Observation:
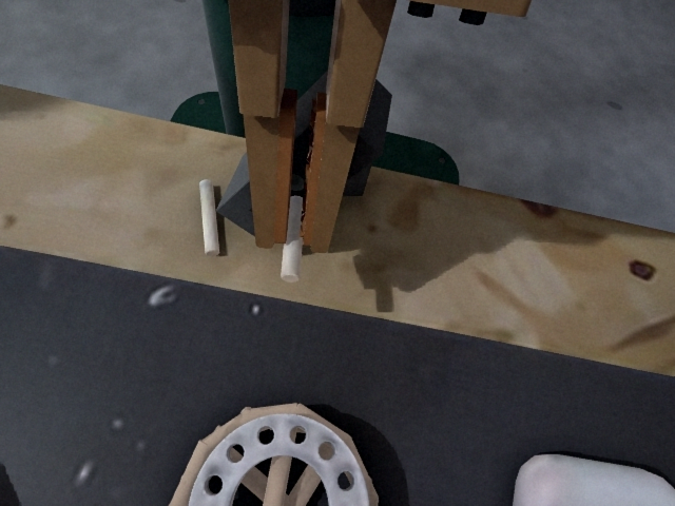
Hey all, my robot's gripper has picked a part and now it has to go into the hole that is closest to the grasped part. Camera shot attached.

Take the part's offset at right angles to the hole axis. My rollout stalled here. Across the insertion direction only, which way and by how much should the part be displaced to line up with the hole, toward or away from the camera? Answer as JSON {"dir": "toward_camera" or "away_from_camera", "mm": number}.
{"dir": "toward_camera", "mm": 3.0}

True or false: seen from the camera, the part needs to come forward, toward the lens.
True

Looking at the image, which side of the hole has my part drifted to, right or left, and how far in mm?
Right, 2.1 mm

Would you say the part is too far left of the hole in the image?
No

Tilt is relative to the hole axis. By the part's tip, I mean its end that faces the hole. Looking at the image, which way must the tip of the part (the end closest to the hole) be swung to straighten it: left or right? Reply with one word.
right

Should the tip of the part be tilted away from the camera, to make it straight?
Yes
